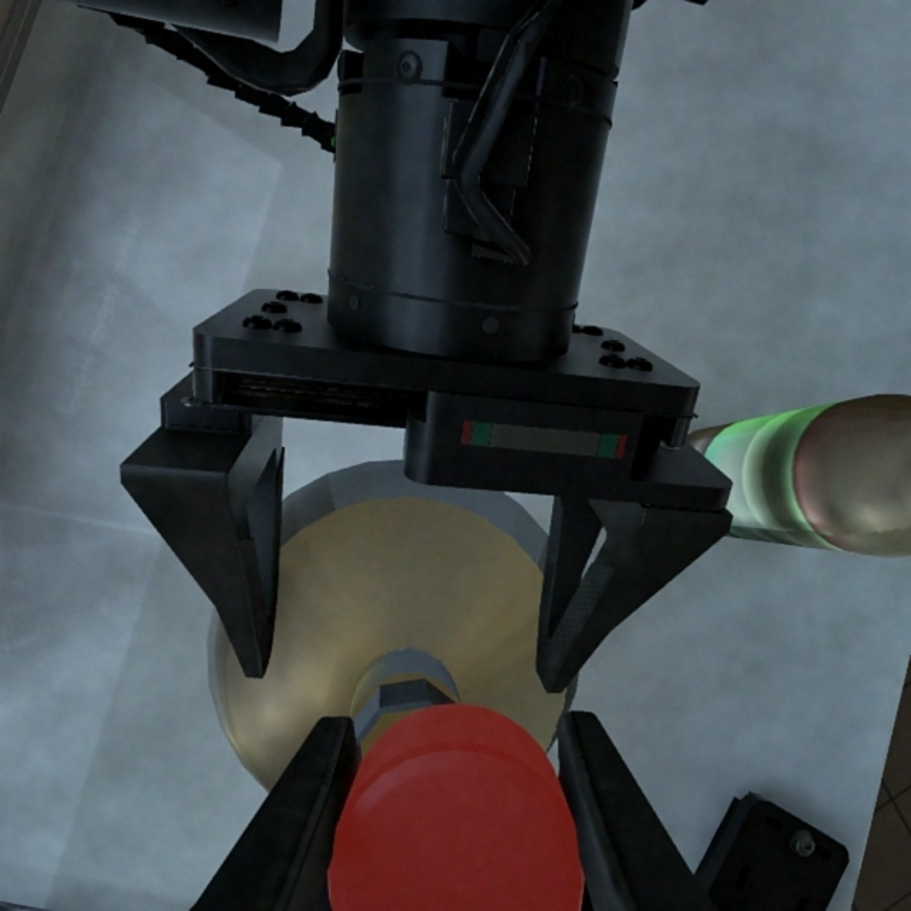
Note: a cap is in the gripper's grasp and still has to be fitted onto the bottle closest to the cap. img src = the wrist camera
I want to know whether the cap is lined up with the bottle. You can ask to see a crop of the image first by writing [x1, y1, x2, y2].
[160, 391, 680, 911]
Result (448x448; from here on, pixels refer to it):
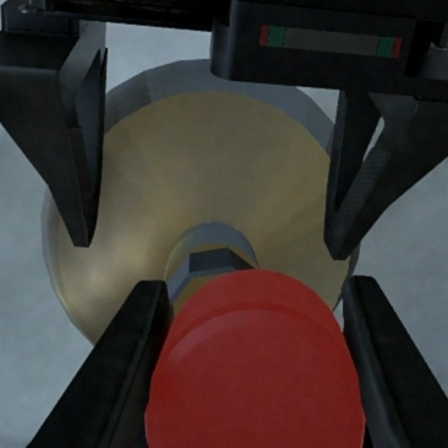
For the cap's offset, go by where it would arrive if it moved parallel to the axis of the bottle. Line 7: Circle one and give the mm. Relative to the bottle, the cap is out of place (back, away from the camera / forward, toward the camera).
Forward, toward the camera, 7 mm
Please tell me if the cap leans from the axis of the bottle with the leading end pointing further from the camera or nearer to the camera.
Further
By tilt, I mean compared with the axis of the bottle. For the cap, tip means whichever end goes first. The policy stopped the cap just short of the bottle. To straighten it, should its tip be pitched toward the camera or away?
Its tip should be pitched toward the camera.
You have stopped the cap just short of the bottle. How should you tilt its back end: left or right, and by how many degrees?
Right, 6°
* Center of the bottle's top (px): [216, 321]
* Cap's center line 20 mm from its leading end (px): [254, 423]
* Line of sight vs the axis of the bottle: 22°
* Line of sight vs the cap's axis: 24°
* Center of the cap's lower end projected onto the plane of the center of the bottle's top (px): [238, 285]
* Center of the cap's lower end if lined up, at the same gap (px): [225, 409]
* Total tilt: 7°
